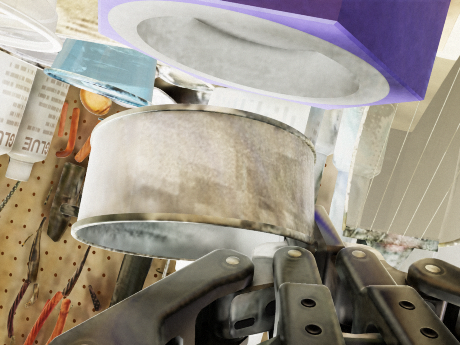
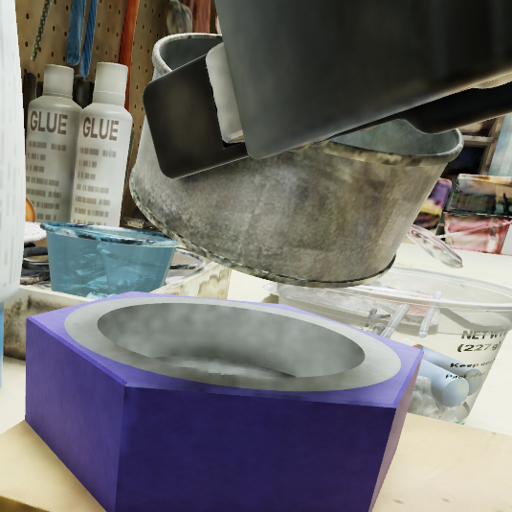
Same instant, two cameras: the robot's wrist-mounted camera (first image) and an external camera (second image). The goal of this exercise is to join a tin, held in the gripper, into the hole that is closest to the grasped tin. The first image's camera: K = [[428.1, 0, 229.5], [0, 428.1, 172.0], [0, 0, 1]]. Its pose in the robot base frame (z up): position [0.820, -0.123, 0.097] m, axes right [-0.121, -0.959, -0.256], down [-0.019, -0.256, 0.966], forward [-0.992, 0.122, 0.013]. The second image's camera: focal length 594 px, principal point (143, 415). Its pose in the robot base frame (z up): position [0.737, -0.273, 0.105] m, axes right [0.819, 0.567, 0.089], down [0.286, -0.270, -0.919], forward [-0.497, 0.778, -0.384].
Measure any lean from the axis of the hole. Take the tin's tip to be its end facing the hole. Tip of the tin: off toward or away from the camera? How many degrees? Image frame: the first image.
Away, 20°
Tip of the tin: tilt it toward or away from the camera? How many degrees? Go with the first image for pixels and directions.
Toward, 20°
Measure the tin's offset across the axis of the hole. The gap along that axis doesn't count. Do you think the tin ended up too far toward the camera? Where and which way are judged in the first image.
Yes
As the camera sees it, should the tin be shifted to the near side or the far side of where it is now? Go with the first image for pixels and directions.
the far side
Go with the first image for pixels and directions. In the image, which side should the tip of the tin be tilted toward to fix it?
Right
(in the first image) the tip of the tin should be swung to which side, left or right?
right
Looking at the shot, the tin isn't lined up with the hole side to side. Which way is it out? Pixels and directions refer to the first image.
Left
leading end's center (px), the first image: (204, 154)
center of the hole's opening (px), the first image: (246, 64)
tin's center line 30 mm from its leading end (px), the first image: (197, 231)
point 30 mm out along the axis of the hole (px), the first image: (227, 139)
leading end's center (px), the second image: (262, 211)
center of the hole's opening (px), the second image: (228, 332)
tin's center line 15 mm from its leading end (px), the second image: (280, 163)
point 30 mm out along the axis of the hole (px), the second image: (242, 237)
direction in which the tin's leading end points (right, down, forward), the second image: [-0.21, 0.70, 0.68]
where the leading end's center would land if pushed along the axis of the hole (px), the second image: (243, 331)
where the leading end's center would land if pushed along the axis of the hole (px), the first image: (230, 59)
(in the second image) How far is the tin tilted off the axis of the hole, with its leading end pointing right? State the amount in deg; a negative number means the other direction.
-11
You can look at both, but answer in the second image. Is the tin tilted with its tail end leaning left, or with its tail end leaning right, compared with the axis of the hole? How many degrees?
right, 11 degrees
